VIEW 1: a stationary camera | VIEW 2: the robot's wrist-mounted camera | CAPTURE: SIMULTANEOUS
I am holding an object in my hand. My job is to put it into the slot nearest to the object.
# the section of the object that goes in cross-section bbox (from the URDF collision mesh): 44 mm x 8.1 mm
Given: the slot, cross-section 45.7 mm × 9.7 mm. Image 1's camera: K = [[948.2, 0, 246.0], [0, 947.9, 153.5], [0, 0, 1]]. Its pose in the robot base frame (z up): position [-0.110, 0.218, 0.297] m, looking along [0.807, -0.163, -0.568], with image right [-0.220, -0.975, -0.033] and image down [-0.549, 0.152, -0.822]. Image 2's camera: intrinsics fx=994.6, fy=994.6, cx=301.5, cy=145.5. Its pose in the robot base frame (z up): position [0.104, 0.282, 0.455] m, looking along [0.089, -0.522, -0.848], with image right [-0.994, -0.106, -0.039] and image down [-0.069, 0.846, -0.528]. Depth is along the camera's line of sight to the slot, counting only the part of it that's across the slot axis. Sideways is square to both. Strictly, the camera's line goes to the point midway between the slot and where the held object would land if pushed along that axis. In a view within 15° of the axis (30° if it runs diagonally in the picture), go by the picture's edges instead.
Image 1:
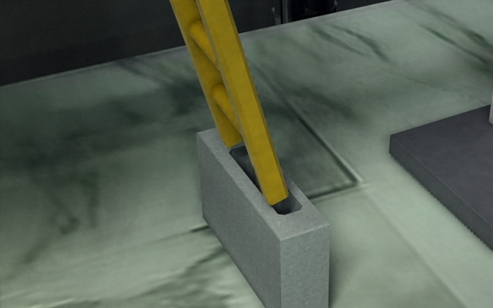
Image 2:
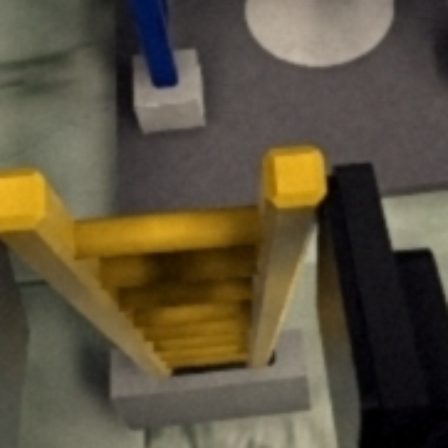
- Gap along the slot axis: 4.5 mm
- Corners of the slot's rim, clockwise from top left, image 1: (227, 150), (249, 144), (304, 208), (279, 216)
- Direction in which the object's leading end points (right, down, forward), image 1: [0.24, 0.69, 0.69]
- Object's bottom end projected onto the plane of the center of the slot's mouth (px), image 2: (210, 367)
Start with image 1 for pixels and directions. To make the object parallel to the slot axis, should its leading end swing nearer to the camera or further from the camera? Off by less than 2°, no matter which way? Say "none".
Nearer
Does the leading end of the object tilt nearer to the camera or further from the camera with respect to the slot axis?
Further
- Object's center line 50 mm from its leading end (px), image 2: (204, 349)
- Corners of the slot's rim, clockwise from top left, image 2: (155, 354), (273, 340), (275, 365), (156, 378)
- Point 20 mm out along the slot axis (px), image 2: (209, 340)
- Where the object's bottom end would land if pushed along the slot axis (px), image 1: (254, 177)
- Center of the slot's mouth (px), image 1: (264, 178)
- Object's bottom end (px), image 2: (209, 363)
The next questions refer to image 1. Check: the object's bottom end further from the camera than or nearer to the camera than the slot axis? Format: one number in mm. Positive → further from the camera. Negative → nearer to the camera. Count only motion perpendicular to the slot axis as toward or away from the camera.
0.7
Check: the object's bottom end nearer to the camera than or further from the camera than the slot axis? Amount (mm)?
Further, 0.7 mm
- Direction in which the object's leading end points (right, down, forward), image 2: [-0.06, 0.30, 0.95]
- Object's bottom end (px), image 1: (254, 167)
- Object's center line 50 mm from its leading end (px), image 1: (219, 65)
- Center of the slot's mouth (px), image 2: (215, 359)
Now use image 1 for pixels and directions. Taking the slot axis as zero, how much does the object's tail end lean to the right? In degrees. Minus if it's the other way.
-12
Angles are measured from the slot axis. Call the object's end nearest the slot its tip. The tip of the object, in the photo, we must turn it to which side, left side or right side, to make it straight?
left
